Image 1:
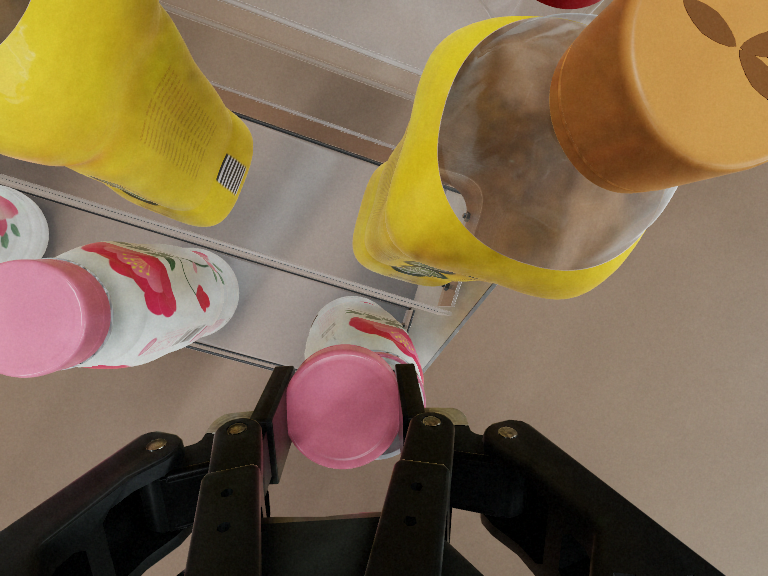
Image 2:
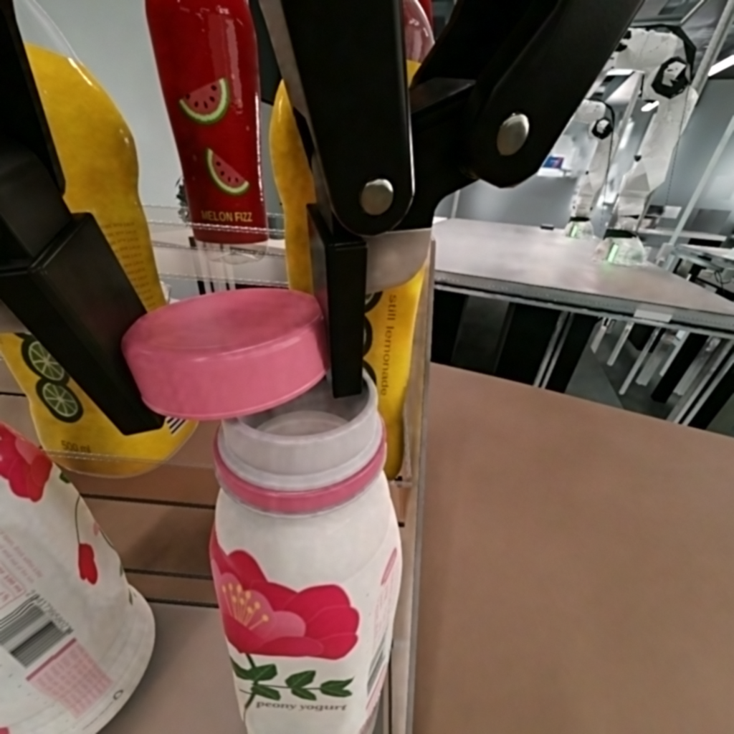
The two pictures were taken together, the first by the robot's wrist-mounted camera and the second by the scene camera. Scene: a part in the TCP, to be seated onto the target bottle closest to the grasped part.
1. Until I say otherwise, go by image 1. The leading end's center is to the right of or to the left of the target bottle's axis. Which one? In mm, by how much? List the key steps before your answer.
Leading end at (344, 400), target bottle at (378, 414)
Gap along the axis ≈ 3.8 mm
Pushed straight on, it lands at (344, 397)
Its miss has a component of 29.2 px to the left
Scale that way ≈ 2.76 px/mm
Offset = 29.2 / 2.76 = 10.6 mm
So: 10.6 mm left
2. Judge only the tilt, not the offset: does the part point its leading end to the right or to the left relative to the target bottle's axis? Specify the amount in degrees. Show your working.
Leading end at (344, 400)
10 mm back along its center line: (343, 408)
If it were straight, that would be at (346, 409)
The difference has a component of 2.6 px to the left
At about 3.05 px/mm, that's 2.6 / 3.05 = 0.9 mm
Its tail end leans asin(0.9 / 10) = 5° that way, so its leading end points to the right
So: 5° right
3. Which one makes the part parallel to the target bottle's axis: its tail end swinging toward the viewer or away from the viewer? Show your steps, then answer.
Leading end at (344, 400)
10 mm back along its center line: (343, 408)
If it were straight, that would be at (346, 409)
The difference has a component of 1.3 px toward the viewer
At about 2.97 px/mm, that's 1.3 / 2.97 = 0.4 mm
Its tail end leans asin(0.4 / 10) = 2° that way, so its leading end points away from the viewer
So: away
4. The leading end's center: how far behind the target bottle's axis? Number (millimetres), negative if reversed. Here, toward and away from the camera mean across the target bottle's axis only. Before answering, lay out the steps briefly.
Image 1: leading end at (344, 400), target bottle at (378, 414)
Image 2: leading end at (243, 363), target bottle at (301, 388)
Let g be the gap along the axis, d the offset away from image 1's camera, and s the offset to the right in image 1
s ≈ -10.6 mm
In image 1 it looks -8.3 mm out along the axis: 0.32 g + 0.94 d + 0.09 s = -8.3
In image 2 it looks 6.4 mm out along the axis: 0.83 g - 0.54 d + 0.16 s = 6.4
Solving: g = 3.8 mm, d = -9.1 mm
So: -9.1
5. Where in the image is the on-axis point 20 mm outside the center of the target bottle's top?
(385, 433)
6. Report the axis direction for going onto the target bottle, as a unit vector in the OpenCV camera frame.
[-0.12, -0.04, 0.99]
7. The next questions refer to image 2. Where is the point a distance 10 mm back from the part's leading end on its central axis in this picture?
(233, 322)
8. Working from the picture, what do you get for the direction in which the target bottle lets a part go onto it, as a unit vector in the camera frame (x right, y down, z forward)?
[-0.07, 0.86, 0.50]
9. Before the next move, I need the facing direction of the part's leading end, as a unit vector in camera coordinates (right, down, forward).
[0.03, 0.87, 0.50]
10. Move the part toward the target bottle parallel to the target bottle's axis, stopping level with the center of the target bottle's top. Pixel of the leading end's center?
(245, 378)
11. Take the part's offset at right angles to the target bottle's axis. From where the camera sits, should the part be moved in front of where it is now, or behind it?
in front
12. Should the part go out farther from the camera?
No
